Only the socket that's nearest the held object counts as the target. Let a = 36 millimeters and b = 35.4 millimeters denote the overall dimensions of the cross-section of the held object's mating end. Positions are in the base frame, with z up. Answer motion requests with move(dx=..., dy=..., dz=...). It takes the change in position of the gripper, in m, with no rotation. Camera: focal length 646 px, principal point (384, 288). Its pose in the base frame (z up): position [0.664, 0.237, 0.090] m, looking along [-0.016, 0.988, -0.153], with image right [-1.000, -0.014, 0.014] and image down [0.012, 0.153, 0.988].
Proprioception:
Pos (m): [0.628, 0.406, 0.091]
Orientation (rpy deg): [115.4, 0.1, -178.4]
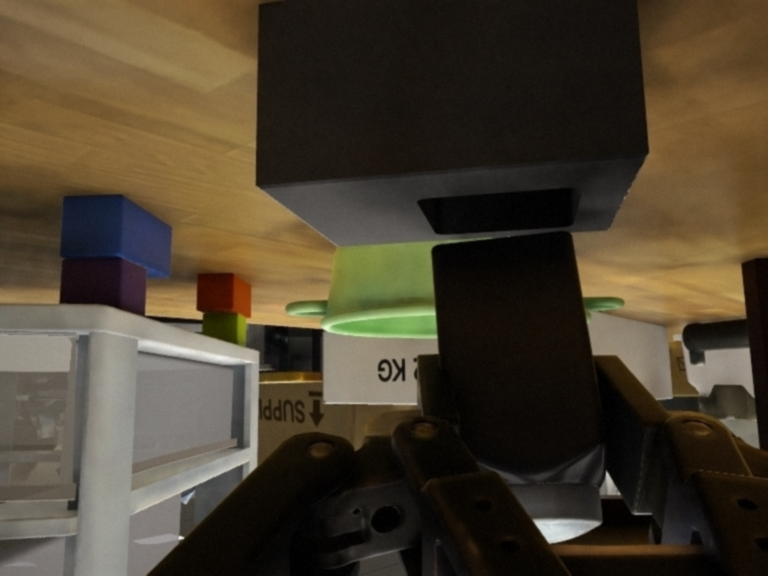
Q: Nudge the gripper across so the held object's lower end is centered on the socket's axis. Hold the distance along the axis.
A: move(dx=0.002, dy=-0.009, dz=0.000)
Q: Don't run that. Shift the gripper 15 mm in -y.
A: move(dx=0.000, dy=-0.015, dz=0.000)
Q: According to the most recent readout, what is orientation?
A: [115.4, 0.1, -178.4]
